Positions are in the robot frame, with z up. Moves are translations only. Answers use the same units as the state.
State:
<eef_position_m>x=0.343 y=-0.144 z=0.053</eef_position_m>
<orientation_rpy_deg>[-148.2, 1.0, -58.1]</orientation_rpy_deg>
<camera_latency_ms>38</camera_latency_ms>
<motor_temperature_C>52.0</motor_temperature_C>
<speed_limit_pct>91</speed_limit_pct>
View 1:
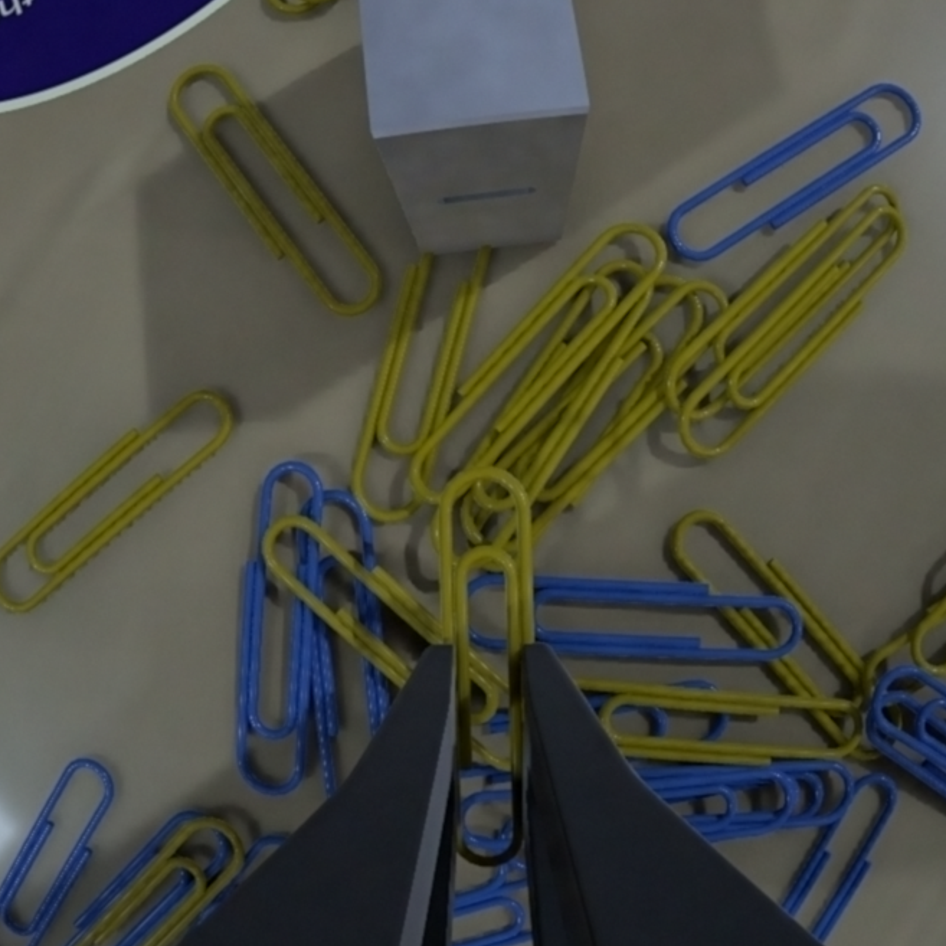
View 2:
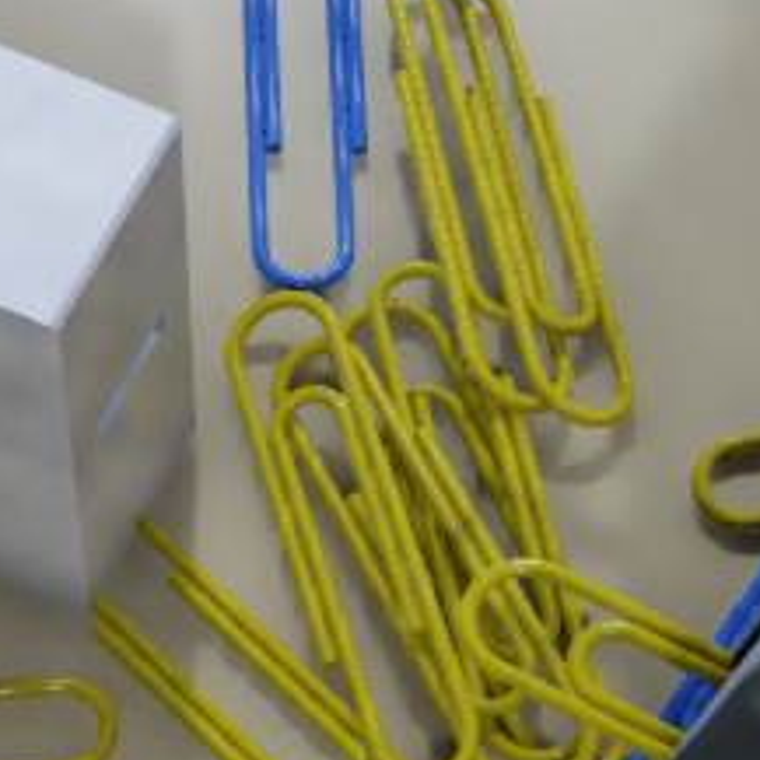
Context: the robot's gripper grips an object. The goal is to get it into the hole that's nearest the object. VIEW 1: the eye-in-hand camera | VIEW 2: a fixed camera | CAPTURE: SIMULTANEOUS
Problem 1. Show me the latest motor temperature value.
52.0 C
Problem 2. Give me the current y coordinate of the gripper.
-0.144 m
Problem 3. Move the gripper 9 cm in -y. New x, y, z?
x=0.343 y=-0.234 z=0.053
